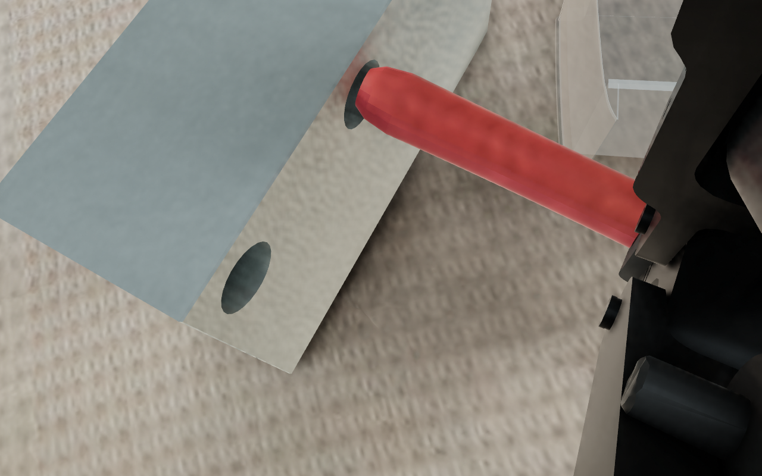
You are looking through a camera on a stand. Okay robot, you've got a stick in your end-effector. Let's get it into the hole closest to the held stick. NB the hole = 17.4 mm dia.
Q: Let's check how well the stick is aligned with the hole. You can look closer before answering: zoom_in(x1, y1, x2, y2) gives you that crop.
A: zoom_in(250, 0, 570, 320)
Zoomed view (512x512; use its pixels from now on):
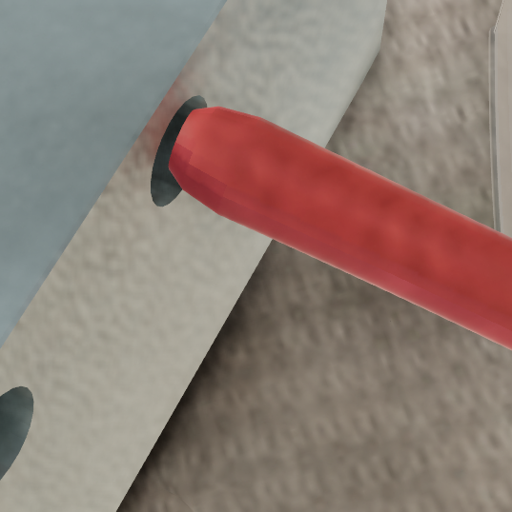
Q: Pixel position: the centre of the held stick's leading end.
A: (181, 138)
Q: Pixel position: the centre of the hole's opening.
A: (180, 152)
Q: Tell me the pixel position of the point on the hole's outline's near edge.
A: (159, 144)
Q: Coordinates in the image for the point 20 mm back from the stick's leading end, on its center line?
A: (306, 200)
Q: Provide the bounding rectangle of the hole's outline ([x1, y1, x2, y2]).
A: [150, 95, 208, 206]
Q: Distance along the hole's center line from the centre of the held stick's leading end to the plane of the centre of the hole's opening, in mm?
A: 1.8 mm
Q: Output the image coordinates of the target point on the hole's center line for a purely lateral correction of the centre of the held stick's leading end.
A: (190, 156)
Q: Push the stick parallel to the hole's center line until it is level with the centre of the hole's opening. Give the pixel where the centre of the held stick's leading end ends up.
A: (170, 134)
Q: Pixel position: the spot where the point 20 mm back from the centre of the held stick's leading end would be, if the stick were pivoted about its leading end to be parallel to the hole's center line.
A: (307, 190)
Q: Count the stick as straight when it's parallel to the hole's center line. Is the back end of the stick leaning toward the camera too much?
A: No
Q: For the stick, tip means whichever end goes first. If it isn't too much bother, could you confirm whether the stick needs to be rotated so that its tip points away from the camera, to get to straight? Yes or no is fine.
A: Yes
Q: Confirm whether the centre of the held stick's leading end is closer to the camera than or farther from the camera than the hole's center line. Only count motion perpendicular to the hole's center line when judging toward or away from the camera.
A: Closer
